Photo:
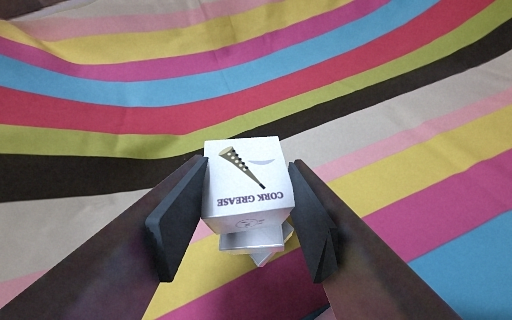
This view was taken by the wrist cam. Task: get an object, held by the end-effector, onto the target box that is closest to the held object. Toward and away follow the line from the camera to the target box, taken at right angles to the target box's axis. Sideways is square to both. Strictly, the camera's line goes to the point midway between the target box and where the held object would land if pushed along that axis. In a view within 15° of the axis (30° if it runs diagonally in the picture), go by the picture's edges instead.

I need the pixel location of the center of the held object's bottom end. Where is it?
(245, 199)

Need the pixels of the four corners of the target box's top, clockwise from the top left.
(223, 183), (275, 177), (285, 246), (217, 251)

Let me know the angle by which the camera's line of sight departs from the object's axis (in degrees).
20.4

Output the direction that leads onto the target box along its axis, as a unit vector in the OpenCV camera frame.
[0.13, 0.57, 0.81]

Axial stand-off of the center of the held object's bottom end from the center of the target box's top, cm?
0.4 cm

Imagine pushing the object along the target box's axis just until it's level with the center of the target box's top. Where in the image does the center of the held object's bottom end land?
(246, 201)

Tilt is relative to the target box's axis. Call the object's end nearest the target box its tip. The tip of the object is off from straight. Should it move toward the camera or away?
toward

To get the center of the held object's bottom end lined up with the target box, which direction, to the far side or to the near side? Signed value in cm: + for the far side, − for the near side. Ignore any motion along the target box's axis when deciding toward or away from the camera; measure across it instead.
-0.7

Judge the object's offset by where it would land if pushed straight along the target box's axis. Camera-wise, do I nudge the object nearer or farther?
nearer

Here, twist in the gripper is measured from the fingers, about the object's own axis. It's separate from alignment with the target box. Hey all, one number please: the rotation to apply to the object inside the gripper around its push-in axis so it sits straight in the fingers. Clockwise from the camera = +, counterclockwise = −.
9.0°

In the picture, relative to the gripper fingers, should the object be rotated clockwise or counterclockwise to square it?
It should be rotated clockwise.

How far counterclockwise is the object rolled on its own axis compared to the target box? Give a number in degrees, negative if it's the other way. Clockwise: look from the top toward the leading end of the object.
5.6
